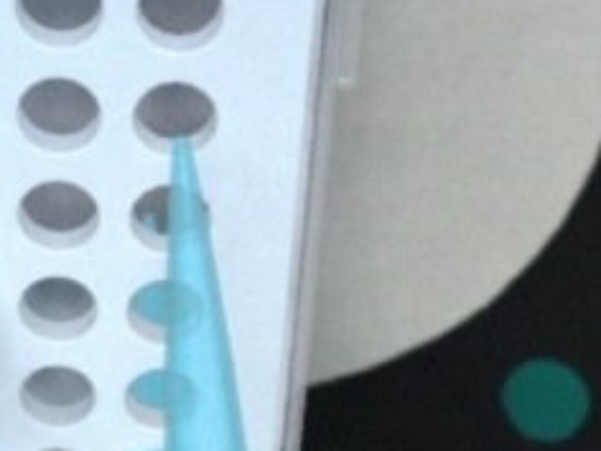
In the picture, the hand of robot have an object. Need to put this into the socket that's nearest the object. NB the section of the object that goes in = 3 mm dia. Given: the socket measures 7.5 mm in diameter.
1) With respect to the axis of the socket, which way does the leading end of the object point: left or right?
left
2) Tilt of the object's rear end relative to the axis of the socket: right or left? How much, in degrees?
2 deg right
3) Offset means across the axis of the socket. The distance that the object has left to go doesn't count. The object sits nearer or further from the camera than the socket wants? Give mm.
Nearer, 1.8 mm.
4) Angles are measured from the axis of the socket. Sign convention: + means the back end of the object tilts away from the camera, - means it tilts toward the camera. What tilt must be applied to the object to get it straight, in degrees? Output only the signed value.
-15
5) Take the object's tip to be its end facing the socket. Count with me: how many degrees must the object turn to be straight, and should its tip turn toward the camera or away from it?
15 degrees, away from the camera.
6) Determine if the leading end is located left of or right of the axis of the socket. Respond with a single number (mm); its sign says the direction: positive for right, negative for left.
+0.5
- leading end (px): (181, 141)
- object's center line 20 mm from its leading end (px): (194, 311)
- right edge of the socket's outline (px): (216, 120)
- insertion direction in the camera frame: [-0.02, -0.60, 0.80]
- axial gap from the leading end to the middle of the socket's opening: 7.1 mm
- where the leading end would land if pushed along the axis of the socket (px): (180, 103)
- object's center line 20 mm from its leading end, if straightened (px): (184, 262)
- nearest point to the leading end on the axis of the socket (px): (175, 159)
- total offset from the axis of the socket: 1.9 mm
